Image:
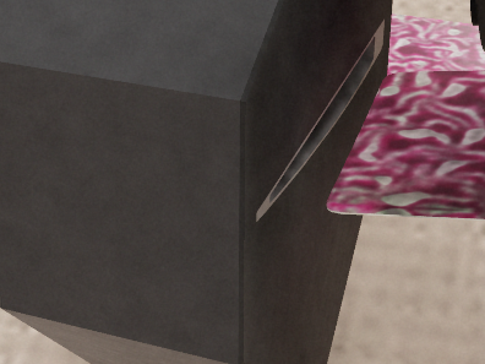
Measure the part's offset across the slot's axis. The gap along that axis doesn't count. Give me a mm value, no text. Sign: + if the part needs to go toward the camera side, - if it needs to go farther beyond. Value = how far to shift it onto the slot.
1
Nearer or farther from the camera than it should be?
farther
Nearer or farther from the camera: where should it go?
nearer
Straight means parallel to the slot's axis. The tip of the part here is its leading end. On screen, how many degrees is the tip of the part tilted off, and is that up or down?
8°, down
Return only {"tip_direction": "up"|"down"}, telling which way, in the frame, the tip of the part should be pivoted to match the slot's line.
{"tip_direction": "up"}
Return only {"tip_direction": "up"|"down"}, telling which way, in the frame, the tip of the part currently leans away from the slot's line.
{"tip_direction": "down"}
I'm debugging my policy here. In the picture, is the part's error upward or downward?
Downward
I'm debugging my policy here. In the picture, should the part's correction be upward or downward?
Upward
